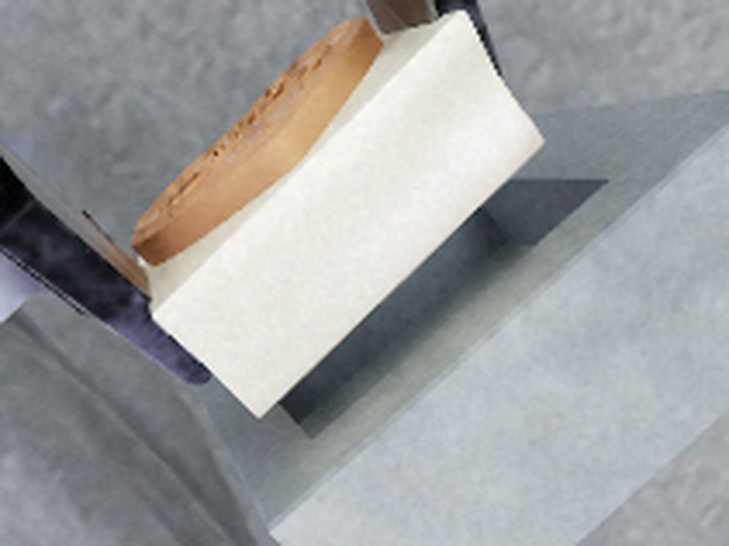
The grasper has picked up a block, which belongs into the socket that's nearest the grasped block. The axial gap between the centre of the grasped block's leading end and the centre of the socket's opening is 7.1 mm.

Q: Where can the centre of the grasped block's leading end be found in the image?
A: (355, 257)
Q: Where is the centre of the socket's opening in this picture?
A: (402, 287)
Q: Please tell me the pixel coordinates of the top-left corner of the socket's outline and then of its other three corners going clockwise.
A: (247, 368), (467, 177), (611, 178), (311, 440)
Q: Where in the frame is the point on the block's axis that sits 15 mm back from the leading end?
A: (285, 172)
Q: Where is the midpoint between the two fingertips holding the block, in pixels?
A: (318, 213)
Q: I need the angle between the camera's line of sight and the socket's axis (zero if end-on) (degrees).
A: 75
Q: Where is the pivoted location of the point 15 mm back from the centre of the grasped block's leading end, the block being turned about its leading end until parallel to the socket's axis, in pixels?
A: (290, 167)
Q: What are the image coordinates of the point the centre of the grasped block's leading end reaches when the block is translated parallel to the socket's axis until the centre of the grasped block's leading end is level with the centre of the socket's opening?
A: (384, 296)
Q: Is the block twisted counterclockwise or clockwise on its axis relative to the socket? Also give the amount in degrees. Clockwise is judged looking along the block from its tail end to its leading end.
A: 3° clockwise
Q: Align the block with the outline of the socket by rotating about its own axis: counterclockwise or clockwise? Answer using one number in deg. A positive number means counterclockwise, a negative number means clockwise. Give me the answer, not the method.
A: +3
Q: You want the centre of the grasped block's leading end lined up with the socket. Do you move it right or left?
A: right
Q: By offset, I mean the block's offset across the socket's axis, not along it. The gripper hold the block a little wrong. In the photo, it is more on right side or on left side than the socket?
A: Left side
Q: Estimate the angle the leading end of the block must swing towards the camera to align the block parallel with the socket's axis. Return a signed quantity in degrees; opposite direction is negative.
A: +2
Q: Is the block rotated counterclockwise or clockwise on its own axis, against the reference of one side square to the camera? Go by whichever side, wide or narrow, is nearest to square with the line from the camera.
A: counterclockwise
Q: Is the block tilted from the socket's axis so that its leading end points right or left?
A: right
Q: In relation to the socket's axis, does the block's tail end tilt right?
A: no
